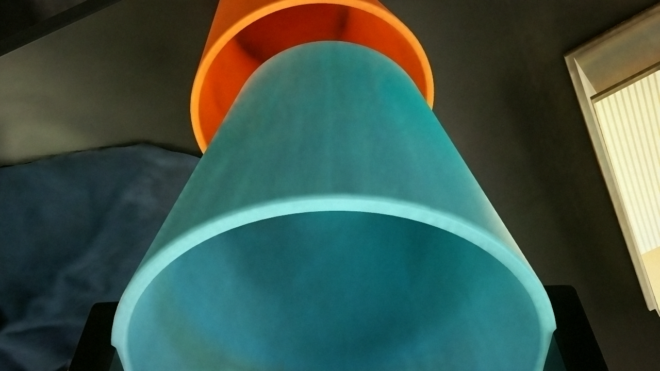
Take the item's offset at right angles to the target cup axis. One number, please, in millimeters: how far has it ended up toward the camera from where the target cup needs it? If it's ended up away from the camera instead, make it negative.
+7.3 mm
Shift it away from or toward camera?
Away
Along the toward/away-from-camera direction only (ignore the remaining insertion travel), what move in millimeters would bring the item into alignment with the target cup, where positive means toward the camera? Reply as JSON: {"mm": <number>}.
{"mm": -7.3}
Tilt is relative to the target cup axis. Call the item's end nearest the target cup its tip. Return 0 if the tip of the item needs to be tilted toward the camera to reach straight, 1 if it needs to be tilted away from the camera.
0
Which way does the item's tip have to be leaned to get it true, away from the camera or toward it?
Toward
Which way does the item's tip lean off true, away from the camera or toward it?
Away
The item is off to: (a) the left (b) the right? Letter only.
b
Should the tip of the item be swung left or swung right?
It should be swung left.
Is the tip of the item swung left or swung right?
It's swung right.
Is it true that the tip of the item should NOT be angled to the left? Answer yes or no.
no
